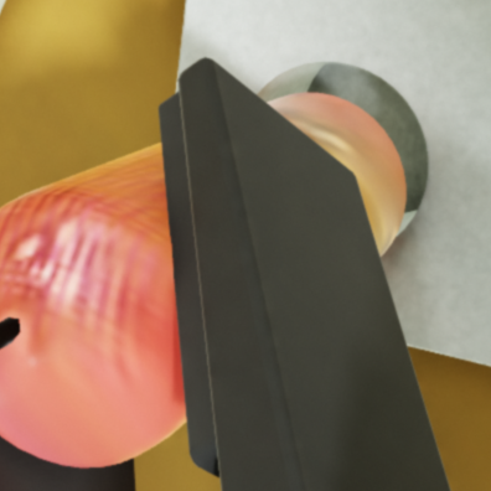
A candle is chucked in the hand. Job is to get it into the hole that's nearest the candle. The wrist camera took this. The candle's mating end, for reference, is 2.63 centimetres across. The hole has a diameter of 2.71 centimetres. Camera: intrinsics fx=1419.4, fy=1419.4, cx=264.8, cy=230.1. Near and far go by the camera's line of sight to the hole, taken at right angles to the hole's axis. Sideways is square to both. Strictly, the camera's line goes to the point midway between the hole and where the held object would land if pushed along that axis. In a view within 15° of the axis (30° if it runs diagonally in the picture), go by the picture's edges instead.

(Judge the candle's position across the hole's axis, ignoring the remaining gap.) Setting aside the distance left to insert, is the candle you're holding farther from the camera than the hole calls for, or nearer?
Farther
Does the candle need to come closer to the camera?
Yes.
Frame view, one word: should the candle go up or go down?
up
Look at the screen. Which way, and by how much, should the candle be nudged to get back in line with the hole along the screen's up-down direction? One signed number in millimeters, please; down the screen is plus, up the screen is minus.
-1.9 mm
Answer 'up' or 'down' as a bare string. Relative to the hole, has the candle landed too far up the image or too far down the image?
down
